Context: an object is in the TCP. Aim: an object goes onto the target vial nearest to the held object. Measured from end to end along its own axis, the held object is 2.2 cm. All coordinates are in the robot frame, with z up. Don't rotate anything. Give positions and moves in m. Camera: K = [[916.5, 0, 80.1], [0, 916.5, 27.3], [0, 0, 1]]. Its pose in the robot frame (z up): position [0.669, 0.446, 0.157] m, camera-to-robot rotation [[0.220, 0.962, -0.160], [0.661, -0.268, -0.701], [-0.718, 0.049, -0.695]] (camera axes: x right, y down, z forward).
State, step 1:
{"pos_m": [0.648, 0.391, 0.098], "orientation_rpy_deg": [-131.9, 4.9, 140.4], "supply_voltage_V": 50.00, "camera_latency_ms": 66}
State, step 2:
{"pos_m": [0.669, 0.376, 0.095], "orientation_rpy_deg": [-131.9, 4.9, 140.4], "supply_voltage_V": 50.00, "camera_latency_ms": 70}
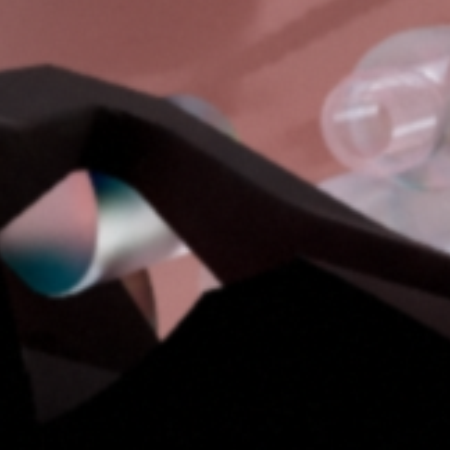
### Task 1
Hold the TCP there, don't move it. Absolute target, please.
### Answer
[0.669, 0.376, 0.095]
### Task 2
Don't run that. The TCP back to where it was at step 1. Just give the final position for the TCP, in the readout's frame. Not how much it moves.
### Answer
[0.648, 0.391, 0.098]
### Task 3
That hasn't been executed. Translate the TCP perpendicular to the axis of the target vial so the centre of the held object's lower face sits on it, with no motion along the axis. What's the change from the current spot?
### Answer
[0.000, 0.005, 0.000]
